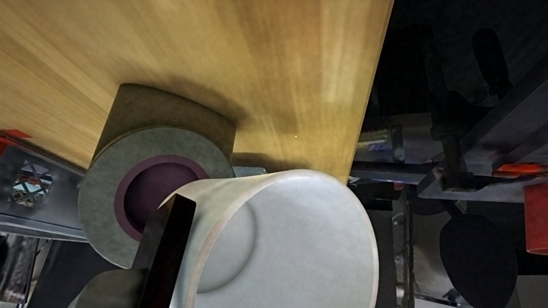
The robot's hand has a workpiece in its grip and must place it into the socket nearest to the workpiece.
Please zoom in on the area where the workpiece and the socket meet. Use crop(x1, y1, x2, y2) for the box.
crop(40, 28, 320, 308)
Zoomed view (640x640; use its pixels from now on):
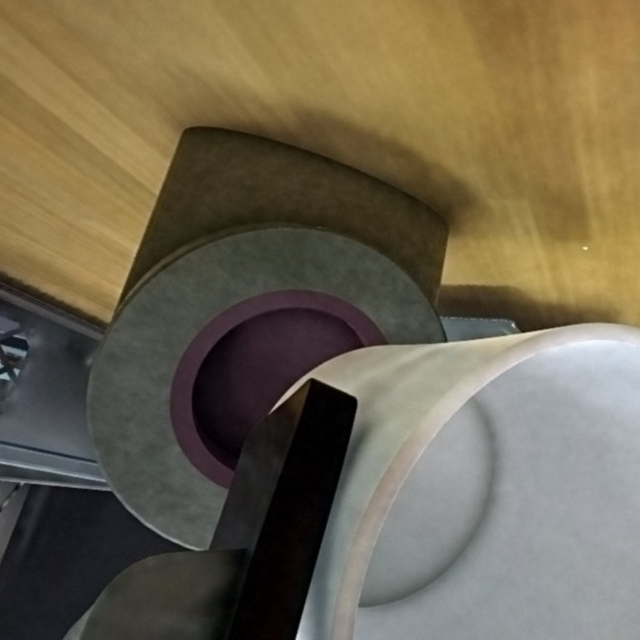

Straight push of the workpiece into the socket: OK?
Not yet. Tilt the workpiece's back end 5° left and 10° toward the bottom of the picture, pivoting on its leading end. Move the workpiece 7.3 mm left and 5.3 mm toward the bottom of the picture. Then push it straight in.
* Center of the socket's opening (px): (292, 395)
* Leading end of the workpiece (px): (383, 476)
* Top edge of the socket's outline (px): (287, 307)
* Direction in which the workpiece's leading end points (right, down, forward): [-0.55, 0.06, 0.84]
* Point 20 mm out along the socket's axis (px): (301, 410)
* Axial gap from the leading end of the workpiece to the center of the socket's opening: 96.9 mm
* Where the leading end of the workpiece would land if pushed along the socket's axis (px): (312, 378)
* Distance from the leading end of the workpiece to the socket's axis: 9.0 mm
